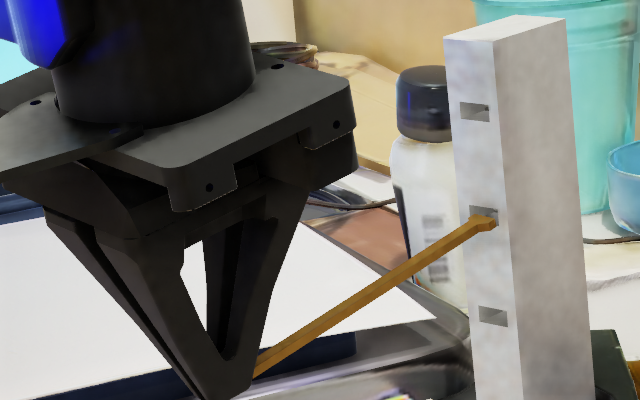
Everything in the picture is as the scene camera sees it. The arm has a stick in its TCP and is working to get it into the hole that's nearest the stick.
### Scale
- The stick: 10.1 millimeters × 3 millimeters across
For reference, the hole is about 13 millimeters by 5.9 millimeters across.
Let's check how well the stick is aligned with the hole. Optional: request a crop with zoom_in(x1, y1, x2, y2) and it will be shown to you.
zoom_in(400, 180, 530, 310)
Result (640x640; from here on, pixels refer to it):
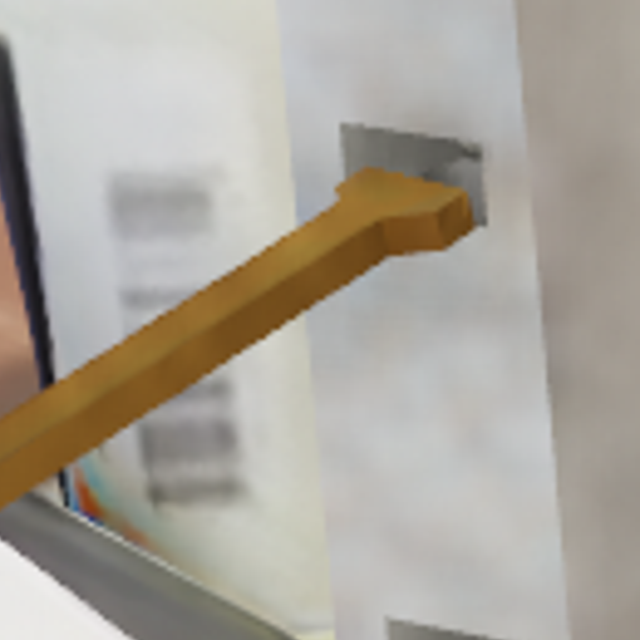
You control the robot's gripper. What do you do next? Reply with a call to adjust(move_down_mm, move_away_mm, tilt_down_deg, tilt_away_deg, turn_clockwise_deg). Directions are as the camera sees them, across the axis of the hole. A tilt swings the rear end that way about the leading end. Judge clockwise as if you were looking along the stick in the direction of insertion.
adjust(-1.6, 3.1, -10, -10, -1)
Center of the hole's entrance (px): [413, 174]
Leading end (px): [421, 196]
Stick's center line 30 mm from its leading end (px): [103, 403]
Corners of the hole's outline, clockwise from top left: [337, 121], [481, 143], [489, 227], [345, 204]
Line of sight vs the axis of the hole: 45.3°
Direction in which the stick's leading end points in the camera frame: [0.74, -0.45, 0.51]
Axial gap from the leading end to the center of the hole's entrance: 3 mm
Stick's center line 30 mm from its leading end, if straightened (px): [116, 316]
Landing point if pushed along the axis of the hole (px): [452, 184]
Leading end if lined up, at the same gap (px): [382, 186]
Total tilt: 13.9°
